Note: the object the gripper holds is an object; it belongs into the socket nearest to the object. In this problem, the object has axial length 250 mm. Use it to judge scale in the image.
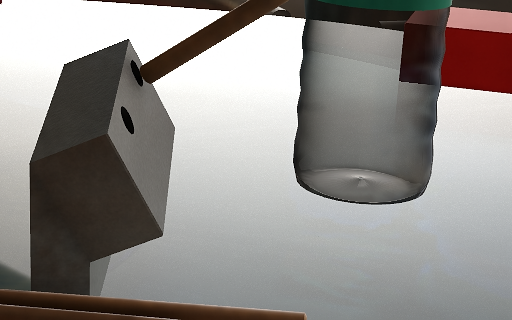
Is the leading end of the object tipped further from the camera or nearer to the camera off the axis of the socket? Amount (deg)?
Further, 12 degrees
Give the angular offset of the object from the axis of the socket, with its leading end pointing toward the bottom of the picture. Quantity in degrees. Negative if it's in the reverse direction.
9
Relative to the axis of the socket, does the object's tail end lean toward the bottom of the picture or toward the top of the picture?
Up
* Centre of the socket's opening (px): (136, 73)
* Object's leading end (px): (144, 75)
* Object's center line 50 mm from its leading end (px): (261, 4)
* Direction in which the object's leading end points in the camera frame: [-0.81, 0.43, 0.40]
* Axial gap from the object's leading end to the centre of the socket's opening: 2.5 mm
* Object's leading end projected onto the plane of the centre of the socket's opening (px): (138, 78)
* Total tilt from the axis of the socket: 15 degrees
